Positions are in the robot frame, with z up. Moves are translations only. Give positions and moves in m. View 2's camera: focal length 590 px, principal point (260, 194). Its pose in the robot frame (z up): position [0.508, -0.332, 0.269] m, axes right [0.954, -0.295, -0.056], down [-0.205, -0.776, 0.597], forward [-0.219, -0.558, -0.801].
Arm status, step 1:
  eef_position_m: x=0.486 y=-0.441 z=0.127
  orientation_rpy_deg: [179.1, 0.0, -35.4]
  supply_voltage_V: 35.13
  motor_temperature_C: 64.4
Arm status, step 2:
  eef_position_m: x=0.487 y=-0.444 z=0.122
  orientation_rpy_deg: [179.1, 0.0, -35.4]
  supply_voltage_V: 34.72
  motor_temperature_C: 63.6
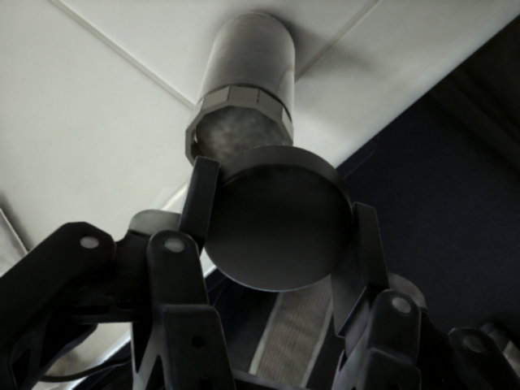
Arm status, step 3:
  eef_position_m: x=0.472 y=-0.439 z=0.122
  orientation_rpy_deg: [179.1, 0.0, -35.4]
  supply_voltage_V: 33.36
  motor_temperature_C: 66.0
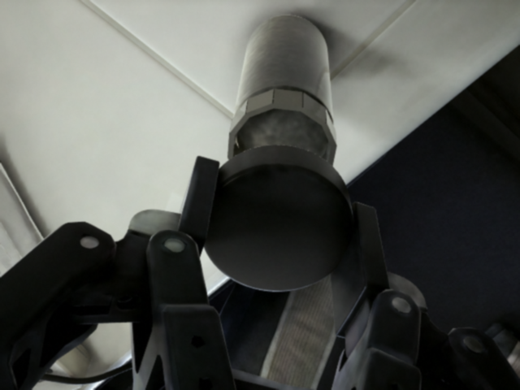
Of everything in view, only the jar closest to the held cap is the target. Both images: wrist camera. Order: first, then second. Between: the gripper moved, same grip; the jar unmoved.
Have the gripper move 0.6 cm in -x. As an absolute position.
x=0.466 y=-0.439 z=0.122
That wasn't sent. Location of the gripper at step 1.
x=0.486 y=-0.441 z=0.127
